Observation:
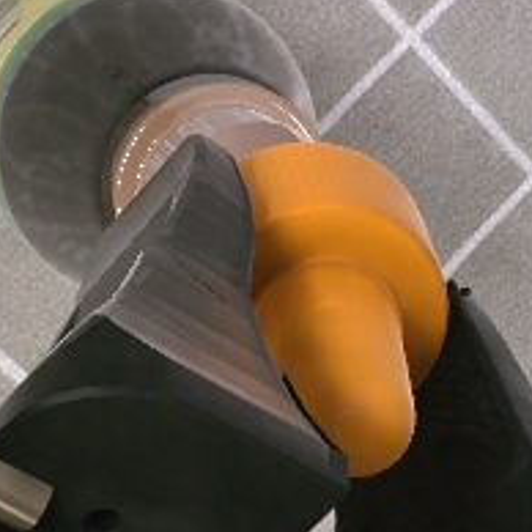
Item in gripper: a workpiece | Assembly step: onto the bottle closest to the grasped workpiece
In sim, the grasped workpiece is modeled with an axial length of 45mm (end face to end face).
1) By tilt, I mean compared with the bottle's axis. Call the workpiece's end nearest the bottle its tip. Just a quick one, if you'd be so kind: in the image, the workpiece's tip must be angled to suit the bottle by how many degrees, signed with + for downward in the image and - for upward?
+12°
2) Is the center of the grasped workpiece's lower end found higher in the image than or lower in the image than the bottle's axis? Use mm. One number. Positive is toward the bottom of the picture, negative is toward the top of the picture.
2.4
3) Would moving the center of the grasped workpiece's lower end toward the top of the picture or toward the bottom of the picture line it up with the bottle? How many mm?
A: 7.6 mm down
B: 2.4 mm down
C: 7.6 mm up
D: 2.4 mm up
D
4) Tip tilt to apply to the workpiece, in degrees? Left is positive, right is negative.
+7°
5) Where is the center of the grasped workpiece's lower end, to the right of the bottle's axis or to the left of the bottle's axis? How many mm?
Right, 1.1 mm
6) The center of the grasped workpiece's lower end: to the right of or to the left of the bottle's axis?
Right
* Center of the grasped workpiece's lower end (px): (299, 259)
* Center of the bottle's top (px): (231, 197)
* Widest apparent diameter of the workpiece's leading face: 257 px
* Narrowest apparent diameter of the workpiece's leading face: 229 px
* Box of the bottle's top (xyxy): [140, 106, 319, 286]
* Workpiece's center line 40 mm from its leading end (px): (358, 422)
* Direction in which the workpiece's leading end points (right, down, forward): [-0.21, -0.38, 0.90]
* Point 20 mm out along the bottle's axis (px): (267, 223)
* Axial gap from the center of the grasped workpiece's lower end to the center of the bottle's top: 31.4 mm
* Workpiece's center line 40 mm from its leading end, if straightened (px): (408, 341)
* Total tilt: 14 deg
